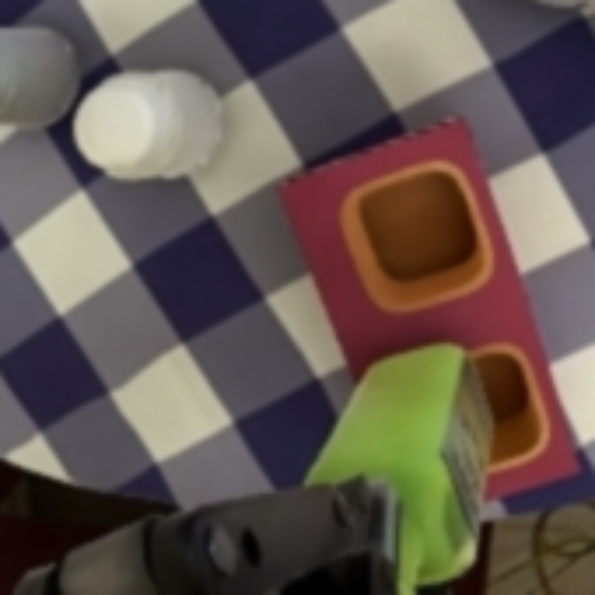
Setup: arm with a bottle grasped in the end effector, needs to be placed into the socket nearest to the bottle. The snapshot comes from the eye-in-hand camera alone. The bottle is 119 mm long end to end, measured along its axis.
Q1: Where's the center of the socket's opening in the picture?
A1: (480, 413)
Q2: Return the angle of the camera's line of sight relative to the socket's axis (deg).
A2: 21.2°
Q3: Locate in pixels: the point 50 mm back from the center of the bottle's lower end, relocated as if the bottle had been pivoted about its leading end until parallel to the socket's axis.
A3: (430, 462)
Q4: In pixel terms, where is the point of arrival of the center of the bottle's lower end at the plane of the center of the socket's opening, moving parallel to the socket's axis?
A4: (429, 391)
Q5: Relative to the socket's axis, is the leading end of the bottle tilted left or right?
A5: Right
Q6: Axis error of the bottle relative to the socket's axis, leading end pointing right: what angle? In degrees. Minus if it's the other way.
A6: 8.4
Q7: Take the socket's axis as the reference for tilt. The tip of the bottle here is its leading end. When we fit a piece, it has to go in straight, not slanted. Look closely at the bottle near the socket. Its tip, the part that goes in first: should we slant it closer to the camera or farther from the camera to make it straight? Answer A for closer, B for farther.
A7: B
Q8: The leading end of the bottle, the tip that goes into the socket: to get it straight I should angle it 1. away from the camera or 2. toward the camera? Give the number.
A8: 1
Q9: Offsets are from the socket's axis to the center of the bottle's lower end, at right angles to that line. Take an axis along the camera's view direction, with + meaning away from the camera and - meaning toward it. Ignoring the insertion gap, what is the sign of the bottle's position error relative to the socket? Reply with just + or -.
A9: -
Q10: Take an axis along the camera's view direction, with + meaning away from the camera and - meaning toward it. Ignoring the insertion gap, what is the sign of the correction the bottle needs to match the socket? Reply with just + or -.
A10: +
